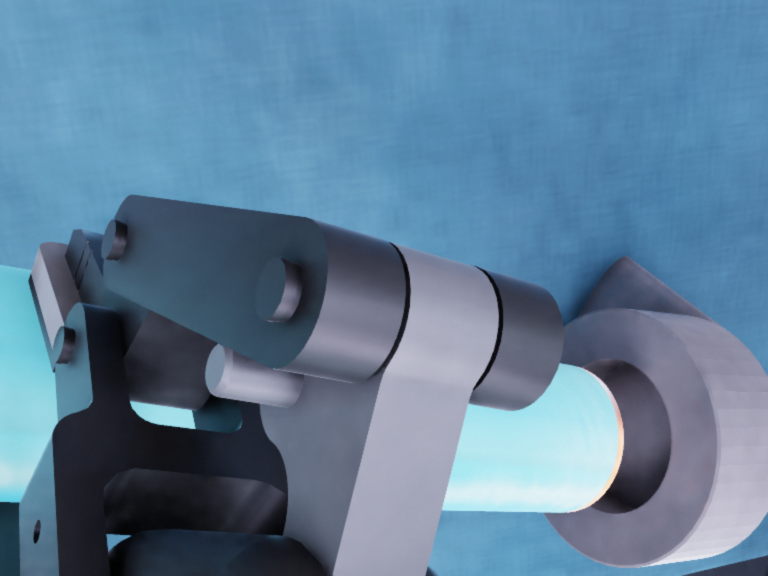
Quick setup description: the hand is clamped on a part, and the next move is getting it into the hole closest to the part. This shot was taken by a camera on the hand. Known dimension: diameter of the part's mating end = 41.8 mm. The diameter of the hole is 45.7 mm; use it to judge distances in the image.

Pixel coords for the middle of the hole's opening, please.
[608, 435]
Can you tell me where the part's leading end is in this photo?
[564, 437]
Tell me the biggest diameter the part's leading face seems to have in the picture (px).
146
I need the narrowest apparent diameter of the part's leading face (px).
114
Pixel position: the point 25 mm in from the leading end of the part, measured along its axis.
[504, 431]
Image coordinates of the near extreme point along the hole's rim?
[671, 434]
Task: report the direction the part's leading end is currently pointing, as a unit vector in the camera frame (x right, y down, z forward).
[0.77, 0.17, 0.61]
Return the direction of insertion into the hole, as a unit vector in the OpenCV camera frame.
[0.82, 0.08, 0.56]
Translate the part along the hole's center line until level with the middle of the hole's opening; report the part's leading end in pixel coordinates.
[607, 437]
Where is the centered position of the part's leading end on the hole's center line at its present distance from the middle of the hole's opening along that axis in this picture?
[564, 435]
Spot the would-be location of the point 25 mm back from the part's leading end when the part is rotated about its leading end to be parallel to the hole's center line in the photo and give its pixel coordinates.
[499, 438]
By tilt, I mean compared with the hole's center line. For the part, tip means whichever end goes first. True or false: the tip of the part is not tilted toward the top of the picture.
True
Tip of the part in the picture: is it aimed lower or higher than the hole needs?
lower
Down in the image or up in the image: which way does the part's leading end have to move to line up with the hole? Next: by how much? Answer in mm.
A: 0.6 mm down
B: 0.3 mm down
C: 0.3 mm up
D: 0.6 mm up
D
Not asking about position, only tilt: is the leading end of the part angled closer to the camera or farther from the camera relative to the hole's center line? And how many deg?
5 degrees farther
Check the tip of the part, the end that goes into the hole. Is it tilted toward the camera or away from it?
Away from it
